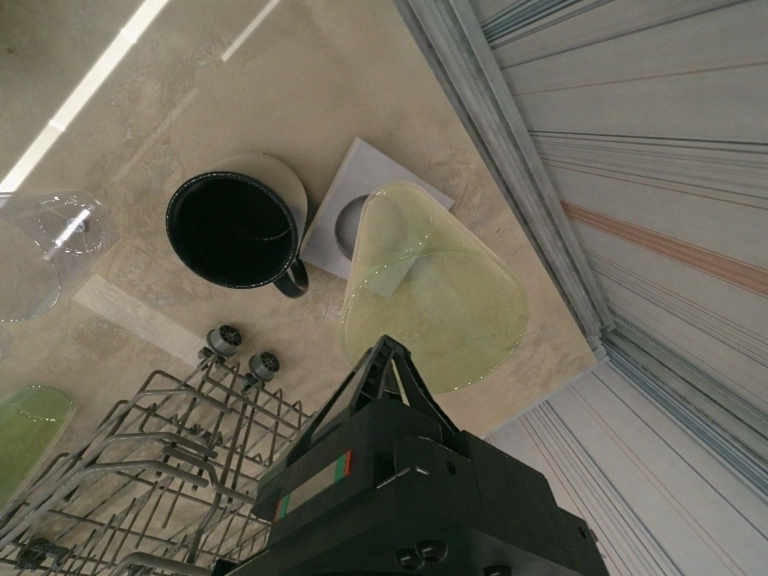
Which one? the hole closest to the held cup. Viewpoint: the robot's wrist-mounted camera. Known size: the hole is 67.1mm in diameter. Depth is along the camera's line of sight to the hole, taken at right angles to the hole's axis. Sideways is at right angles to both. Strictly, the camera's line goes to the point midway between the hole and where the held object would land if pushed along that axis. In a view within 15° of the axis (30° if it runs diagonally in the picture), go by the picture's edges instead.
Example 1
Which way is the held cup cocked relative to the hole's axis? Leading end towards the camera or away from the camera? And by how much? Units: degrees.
0.6° towards
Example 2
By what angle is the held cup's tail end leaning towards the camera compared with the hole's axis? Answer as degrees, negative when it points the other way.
-0.6
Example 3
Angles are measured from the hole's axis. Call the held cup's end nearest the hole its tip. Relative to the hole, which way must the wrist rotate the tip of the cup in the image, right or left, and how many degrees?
Left, 6.8 degrees
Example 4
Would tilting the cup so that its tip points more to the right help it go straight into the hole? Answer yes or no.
no
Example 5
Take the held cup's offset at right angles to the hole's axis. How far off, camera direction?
6 mm too close to the camera.
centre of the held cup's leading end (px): (398,218)
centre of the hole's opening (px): (372,232)
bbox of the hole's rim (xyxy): [334, 194, 408, 266]
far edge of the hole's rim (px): (389,261)
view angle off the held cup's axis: 21.0°
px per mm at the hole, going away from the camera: 1.1
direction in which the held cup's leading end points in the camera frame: [-0.07, -0.54, 0.84]
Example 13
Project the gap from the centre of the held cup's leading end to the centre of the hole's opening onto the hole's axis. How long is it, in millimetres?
Can't tell exactly from this far: roughly 7 to 35 mm. A closer look would help.
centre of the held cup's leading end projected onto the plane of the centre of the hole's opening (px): (393,211)
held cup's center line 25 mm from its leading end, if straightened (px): (405,228)
